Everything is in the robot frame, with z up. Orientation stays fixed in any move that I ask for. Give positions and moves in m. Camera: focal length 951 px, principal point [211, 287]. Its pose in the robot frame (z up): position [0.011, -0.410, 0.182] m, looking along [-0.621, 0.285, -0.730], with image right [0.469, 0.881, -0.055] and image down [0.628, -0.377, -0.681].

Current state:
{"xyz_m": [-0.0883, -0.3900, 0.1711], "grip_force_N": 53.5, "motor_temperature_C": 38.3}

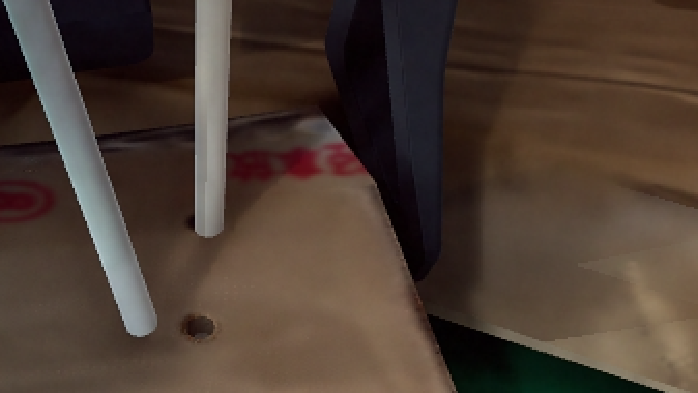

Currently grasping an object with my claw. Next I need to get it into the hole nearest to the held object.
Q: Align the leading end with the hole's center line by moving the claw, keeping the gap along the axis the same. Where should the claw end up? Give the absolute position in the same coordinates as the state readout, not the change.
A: [-0.0864, -0.3816, 0.1711]

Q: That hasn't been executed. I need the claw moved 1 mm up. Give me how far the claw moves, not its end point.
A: [0.0000, 0.0000, 0.0010]
